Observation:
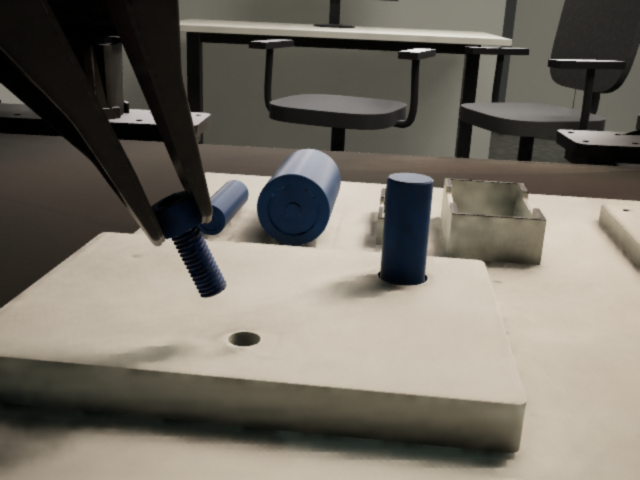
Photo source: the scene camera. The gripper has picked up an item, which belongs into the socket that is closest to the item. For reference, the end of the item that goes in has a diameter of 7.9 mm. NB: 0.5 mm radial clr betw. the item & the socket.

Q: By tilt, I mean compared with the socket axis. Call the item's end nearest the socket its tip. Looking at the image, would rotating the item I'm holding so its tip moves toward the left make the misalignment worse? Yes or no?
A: No

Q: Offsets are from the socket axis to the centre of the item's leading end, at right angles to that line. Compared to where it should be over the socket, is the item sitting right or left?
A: left

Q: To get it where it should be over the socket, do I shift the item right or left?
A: right
